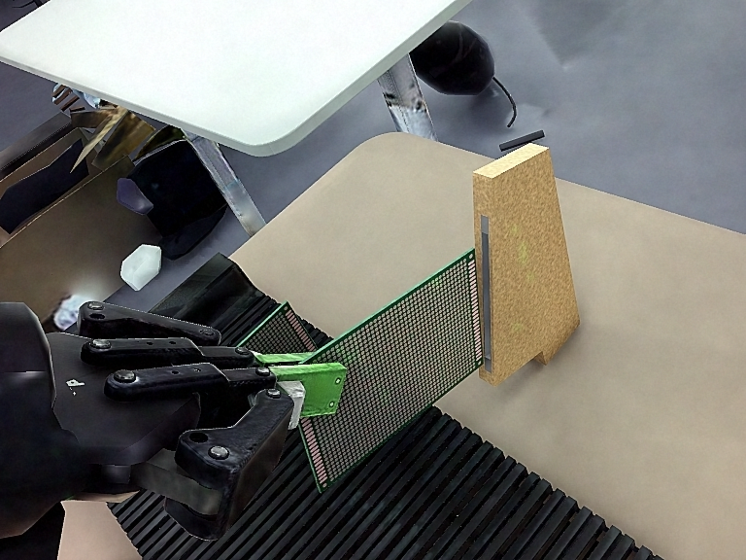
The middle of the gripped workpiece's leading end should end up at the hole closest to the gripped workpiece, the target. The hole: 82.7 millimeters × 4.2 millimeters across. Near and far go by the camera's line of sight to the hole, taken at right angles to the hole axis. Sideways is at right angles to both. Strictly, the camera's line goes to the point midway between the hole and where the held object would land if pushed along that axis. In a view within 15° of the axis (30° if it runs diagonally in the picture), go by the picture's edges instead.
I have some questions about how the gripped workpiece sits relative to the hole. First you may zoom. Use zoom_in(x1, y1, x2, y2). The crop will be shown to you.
zoom_in(220, 190, 570, 540)
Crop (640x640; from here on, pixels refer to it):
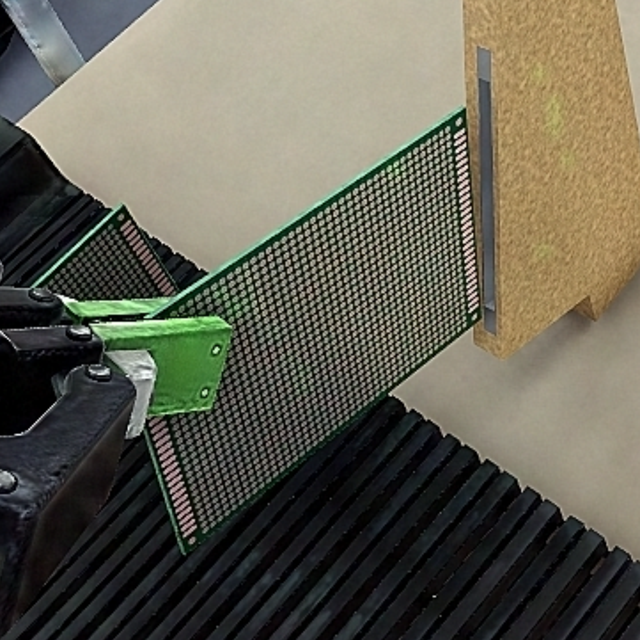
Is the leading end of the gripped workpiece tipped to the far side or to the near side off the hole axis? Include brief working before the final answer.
If it were straight, the gripped workpiece would be seen about 53° from end-on
It's seen about 56° from end-on
Its rear end leans 56 - 53 = 3° to the far side, so its leading end points to the near side
=> near side
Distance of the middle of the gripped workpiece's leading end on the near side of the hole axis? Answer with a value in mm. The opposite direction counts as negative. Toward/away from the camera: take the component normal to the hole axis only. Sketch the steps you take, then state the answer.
Leading end at (472, 218), hole at (487, 201)
Gap along the axis ≈ 5.4 mm
Pushed straight in, it lands at (484, 210)
Its miss has a component of 7.0 px to the far side
Scale that way ≈ 2.06 px/mm
Offset = 7.0 / 2.06 = 3.4 mm
=> -3.4
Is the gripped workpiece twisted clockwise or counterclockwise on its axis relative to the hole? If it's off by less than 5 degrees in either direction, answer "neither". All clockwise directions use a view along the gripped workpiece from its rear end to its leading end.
neither
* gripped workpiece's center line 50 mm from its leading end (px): (352, 307)
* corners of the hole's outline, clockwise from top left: (478, 77), (490, 82), (494, 311), (484, 305)
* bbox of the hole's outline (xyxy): [478, 77, 494, 311]
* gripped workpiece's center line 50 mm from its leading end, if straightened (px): (352, 299)
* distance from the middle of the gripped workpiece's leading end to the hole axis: 3.9 mm
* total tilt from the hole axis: 3 degrees
